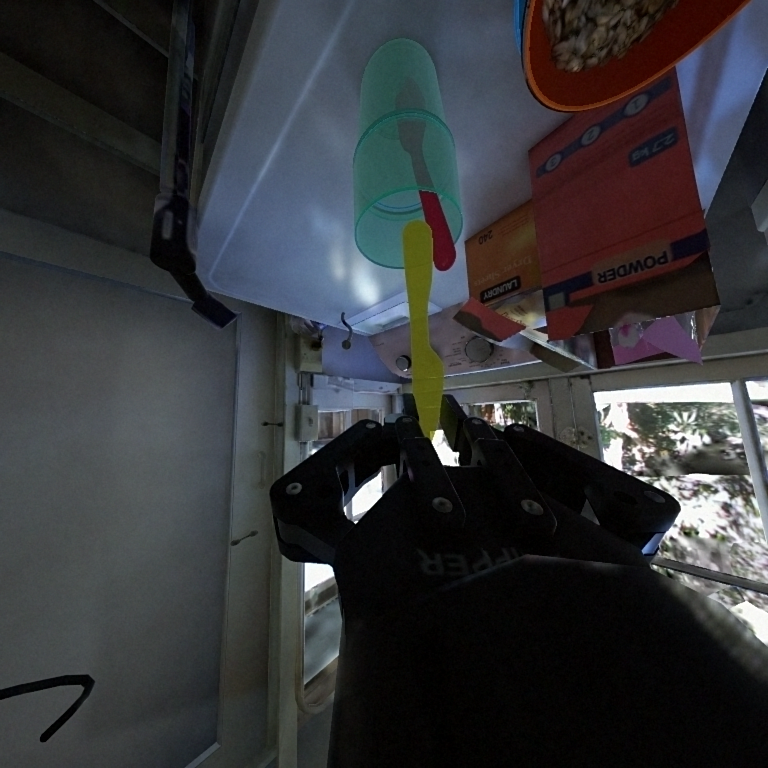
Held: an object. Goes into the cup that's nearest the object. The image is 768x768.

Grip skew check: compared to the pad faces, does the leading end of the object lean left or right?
left

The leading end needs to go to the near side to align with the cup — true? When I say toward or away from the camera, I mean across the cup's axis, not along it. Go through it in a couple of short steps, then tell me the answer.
Leading end at (416, 220), cup at (407, 237)
Gap along the axis ≈ 0.3 mm
Pushed straight in, it lands at (416, 220)
Its miss has a component of 15.6 px to the near side
Scale that way ≈ 0.98 px/mm
Offset = 15.6 / 0.98 = 15.9 mm
So: no

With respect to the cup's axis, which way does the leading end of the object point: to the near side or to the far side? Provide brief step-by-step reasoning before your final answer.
If it were straight, the object would be seen about 49° from end-on
It's seen about 54° from end-on
Its tail end leans 54 - 49 = 5° to the far side, so its leading end points to the near side
So: near side
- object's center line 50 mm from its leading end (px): (419, 287)
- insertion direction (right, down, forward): [-0.04, -0.99, 0.14]
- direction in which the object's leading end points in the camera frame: [-0.03, -1.00, 0.06]
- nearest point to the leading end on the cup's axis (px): (407, 237)
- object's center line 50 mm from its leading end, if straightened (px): (420, 284)
